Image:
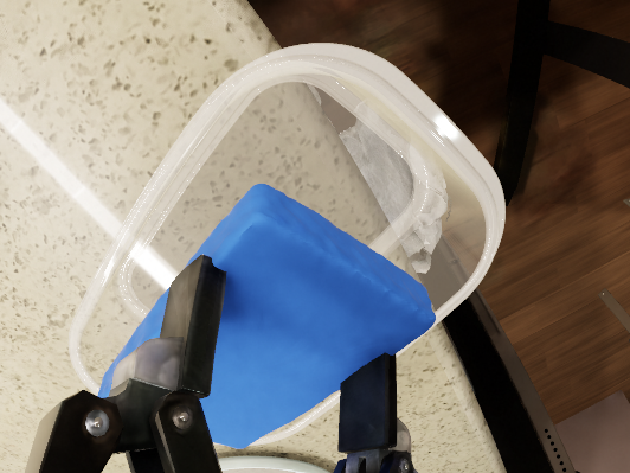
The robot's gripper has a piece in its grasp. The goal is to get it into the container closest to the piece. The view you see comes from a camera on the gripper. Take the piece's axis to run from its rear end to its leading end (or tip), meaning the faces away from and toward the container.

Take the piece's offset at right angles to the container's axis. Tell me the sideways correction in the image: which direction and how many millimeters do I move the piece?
Right, 8.1 mm

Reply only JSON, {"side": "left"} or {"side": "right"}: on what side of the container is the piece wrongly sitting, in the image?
{"side": "left"}

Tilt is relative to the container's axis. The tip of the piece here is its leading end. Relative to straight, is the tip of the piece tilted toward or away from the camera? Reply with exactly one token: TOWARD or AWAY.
TOWARD
